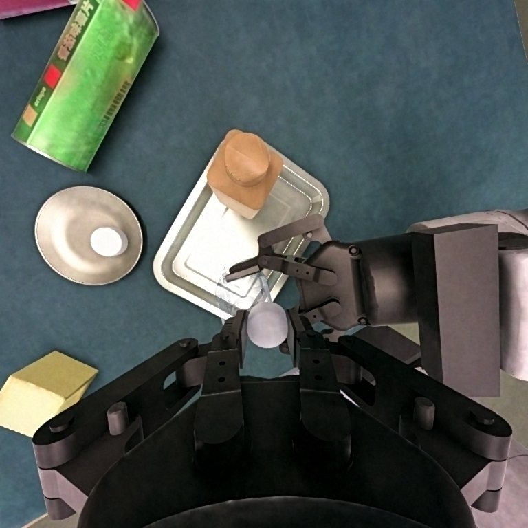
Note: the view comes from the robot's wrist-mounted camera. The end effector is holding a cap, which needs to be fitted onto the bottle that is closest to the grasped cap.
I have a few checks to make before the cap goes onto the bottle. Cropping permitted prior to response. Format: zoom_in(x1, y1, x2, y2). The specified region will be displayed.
zoom_in(230, 260, 350, 380)
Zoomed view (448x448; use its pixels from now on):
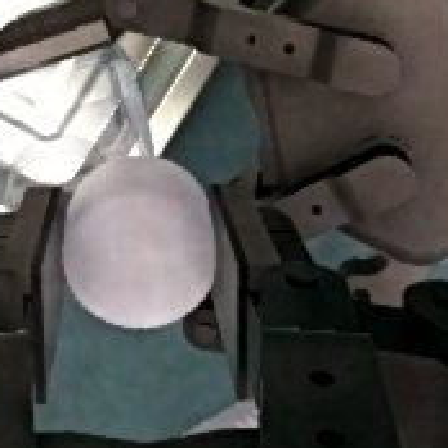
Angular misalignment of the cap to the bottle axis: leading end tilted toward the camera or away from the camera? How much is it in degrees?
3° toward
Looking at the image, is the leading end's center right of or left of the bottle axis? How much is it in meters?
0.0146 m right
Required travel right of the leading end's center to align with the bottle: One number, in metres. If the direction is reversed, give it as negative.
-0.0146
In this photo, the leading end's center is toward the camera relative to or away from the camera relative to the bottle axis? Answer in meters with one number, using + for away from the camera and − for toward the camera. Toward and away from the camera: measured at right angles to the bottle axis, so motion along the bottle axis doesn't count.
0.0038
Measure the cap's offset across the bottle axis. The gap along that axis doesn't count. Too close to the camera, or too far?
Too far.
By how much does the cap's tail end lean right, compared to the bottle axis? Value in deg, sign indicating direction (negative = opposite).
-7
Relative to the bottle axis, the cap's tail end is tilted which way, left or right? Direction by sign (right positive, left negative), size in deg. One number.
-7
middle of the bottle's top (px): (59, 181)
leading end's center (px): (138, 221)
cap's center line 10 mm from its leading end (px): (140, 246)
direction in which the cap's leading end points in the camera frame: [-0.01, -0.21, 0.98]
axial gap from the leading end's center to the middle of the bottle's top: 0.0231 m
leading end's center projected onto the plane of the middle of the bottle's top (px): (125, 182)
